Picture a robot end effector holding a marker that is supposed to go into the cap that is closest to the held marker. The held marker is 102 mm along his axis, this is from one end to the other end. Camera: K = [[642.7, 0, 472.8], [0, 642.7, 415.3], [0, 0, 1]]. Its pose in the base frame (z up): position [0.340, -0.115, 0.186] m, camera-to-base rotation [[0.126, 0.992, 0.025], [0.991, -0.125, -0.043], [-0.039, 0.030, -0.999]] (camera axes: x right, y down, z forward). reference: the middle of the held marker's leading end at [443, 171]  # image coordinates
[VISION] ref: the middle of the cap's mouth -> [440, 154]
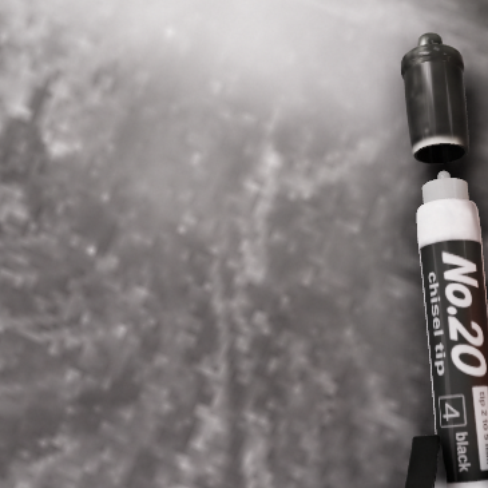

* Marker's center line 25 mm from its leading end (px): [452, 261]
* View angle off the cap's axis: 69°
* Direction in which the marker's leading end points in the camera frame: [-0.10, -1.00, 0.00]
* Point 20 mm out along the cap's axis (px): [447, 227]
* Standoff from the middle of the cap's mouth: 4 mm
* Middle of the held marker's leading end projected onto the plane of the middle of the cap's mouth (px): [441, 156]
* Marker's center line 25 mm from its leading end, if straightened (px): [452, 262]

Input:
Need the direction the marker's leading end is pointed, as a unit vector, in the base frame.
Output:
[-1.00, 0.03, -0.02]

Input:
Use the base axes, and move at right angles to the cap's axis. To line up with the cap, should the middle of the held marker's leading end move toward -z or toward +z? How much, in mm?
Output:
2 mm +z

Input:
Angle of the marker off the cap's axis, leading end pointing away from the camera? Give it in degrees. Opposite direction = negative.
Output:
1

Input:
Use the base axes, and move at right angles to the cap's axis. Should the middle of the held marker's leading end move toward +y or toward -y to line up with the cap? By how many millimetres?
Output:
0 mm

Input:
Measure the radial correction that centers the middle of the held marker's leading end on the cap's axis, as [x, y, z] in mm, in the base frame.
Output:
[0.0, -0.1, 1.8]

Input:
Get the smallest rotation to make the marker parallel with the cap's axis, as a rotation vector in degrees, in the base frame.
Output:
[0, 1, 0]

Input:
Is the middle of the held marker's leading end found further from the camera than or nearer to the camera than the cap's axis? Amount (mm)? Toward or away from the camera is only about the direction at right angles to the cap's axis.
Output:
2 mm further
